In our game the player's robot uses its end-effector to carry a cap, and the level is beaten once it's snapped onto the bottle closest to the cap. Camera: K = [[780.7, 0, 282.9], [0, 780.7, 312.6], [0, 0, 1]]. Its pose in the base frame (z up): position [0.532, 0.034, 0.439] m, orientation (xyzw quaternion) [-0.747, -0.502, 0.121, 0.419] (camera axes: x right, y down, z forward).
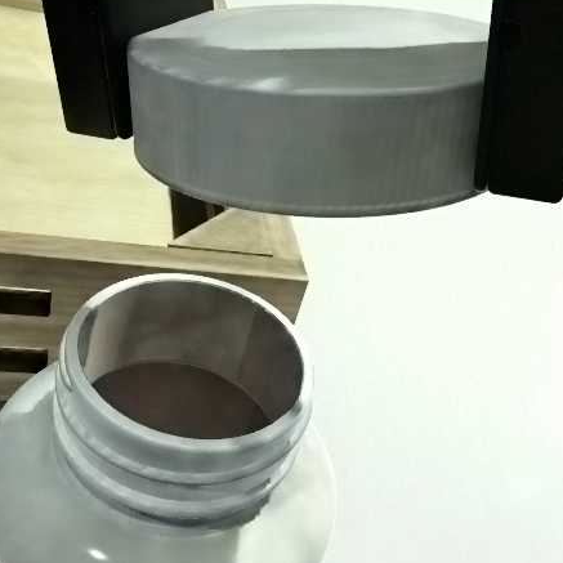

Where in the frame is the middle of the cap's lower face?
[324, 142]

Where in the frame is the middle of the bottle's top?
[194, 350]

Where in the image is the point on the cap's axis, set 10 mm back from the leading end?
[327, 45]

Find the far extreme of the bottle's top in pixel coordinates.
[218, 278]

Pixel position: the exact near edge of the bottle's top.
[164, 444]

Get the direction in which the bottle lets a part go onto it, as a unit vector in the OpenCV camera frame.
[-0.24, 0.75, 0.62]

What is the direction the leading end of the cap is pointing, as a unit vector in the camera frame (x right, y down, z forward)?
[0.00, 0.86, 0.51]

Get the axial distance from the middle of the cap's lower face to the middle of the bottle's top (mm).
36.5

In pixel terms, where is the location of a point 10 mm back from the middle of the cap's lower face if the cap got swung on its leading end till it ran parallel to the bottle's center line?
[352, 52]

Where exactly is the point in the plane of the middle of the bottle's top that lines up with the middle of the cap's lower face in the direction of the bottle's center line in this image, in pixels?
[250, 380]

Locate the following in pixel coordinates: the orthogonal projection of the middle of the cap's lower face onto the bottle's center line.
[252, 109]

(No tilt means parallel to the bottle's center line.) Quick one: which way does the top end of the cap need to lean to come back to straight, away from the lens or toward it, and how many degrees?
Toward the lens, 7°

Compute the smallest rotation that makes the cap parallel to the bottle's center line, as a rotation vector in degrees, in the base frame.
[-8, 14, 0]

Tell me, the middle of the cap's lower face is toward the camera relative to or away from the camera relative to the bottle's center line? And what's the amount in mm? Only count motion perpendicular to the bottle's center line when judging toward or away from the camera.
2.7 mm toward

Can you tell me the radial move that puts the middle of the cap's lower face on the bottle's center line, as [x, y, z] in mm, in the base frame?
[-7.2, -5.2, 0.0]

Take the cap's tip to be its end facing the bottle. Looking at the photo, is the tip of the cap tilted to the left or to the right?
To the right.

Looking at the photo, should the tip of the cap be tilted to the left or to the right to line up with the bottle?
To the left.

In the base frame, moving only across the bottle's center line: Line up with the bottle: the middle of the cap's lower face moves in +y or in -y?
-y

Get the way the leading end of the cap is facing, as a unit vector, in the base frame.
[0.25, 0.13, -0.96]
